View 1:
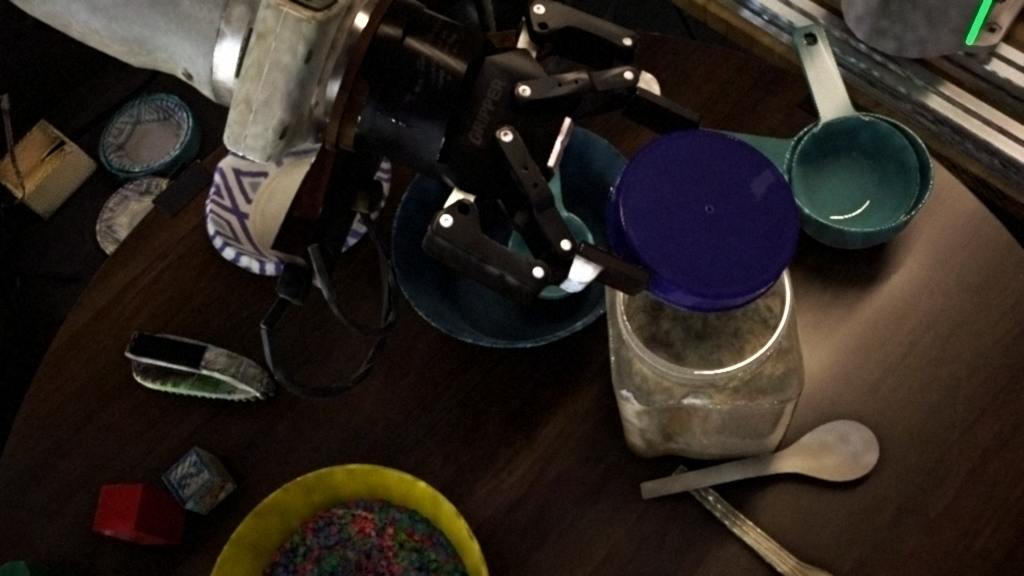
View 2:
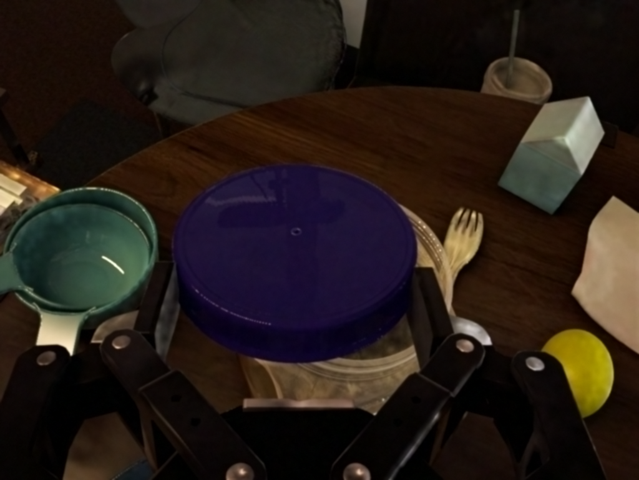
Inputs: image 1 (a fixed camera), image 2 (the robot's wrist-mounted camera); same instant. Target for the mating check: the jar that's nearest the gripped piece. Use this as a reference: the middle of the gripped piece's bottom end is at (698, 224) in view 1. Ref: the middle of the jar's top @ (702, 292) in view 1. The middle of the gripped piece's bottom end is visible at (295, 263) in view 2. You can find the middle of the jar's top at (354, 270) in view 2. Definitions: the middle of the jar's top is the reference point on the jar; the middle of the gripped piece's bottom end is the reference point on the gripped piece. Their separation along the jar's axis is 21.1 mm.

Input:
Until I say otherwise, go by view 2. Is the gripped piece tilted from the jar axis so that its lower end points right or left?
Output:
Right
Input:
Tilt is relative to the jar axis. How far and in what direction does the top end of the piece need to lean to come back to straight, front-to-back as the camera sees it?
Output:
16° toward the camera
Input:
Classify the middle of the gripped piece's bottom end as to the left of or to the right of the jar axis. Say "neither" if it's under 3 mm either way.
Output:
Left
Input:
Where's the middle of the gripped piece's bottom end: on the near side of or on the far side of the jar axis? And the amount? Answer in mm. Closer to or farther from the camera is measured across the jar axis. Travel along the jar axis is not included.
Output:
13.9 mm to the near side
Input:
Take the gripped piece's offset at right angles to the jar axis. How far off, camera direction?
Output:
13.9 mm too close to the camera.
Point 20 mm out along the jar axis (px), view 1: (703, 275)
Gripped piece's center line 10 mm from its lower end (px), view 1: (705, 215)
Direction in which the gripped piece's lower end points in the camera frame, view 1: [-0.10, 0.35, 0.93]
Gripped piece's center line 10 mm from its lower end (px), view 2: (296, 245)
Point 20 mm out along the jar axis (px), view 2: (360, 247)
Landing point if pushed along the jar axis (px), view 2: (293, 287)
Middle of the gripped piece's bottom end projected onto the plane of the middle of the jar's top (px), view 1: (698, 243)
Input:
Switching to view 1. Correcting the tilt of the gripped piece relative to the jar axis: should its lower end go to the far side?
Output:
No
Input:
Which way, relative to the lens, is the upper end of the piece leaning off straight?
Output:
Toward the lens
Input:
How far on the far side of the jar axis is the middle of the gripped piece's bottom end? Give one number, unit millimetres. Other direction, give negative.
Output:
27.9
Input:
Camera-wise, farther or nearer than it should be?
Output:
Farther
